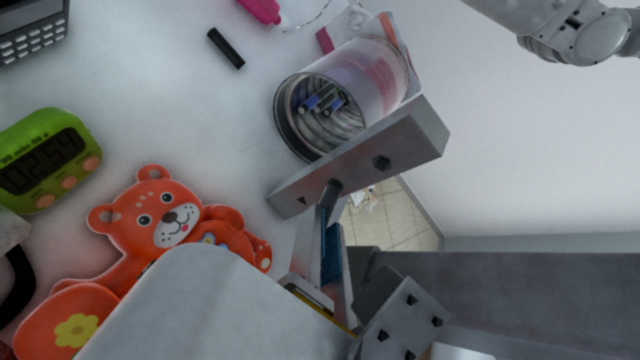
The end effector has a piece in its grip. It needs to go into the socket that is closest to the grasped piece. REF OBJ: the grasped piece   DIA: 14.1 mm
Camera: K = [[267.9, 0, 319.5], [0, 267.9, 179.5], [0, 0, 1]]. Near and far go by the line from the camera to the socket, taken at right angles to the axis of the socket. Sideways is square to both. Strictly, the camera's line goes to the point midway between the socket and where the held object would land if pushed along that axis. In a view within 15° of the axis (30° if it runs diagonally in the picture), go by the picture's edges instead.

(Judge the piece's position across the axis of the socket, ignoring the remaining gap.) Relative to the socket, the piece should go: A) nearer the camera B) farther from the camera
B
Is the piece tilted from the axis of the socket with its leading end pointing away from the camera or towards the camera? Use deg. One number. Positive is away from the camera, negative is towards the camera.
-0.6
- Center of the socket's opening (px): (335, 185)
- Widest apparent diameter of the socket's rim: 18 px
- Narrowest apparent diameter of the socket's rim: 12 px
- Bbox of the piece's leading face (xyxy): [326, 184, 340, 195]
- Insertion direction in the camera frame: [0.49, -0.60, 0.63]
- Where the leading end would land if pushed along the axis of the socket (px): (338, 182)
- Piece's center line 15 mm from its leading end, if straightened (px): (325, 200)
